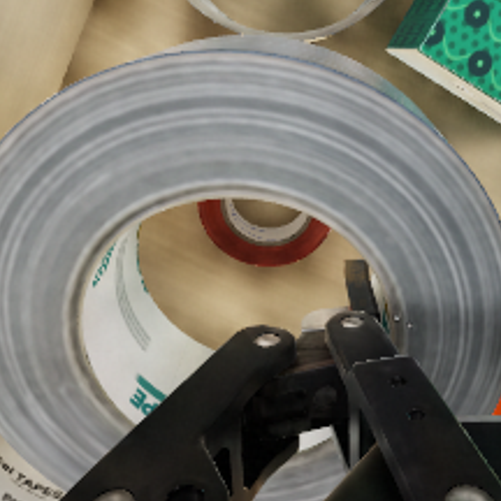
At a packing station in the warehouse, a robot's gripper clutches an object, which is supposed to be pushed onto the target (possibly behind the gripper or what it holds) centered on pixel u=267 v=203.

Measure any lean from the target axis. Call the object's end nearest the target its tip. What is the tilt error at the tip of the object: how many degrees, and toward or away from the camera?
4° toward the camera
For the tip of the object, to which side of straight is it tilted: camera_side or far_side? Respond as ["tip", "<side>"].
["tip", "camera_side"]
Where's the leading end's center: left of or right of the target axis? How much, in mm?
0 mm
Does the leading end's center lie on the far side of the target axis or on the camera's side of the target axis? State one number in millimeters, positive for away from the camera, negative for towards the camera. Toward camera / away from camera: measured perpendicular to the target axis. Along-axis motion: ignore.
9
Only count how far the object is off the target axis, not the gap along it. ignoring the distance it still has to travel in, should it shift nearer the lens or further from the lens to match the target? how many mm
nearer the lens, 9 mm
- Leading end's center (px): (256, 260)
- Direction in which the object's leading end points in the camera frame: [-0.01, -0.38, 0.93]
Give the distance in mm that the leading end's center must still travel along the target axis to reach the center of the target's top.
Can't tell exactly from this far: probably 23 to 46 mm. A closer look would help.
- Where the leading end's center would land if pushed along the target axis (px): (263, 224)
